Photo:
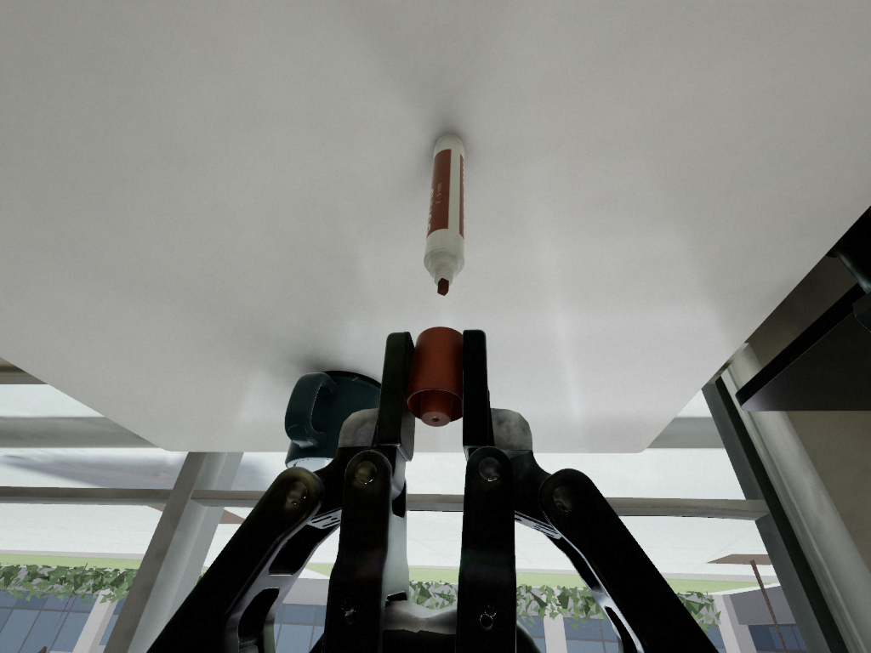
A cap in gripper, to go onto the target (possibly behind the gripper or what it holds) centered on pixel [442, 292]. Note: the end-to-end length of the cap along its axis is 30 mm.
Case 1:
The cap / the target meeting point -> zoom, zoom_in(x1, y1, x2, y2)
zoom_in(320, 230, 530, 440)
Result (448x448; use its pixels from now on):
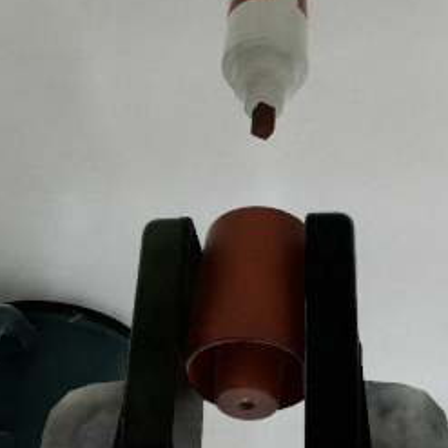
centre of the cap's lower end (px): (260, 243)
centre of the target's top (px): (262, 133)
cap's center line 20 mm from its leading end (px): (251, 344)
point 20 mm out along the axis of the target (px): (258, 217)
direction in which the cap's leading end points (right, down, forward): [0.08, -0.71, 0.70]
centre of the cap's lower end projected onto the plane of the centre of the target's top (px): (265, 114)
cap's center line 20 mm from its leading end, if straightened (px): (255, 353)

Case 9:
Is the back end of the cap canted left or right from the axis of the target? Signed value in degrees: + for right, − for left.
-2

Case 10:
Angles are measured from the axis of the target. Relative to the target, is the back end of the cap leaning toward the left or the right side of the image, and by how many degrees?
Toward the left side, 2 degrees

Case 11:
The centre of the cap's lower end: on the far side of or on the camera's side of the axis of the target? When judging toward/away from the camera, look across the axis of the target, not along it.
camera's side

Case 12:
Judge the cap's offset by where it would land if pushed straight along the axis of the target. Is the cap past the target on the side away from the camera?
No

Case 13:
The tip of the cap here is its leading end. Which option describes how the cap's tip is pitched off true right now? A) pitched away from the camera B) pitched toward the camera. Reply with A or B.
A
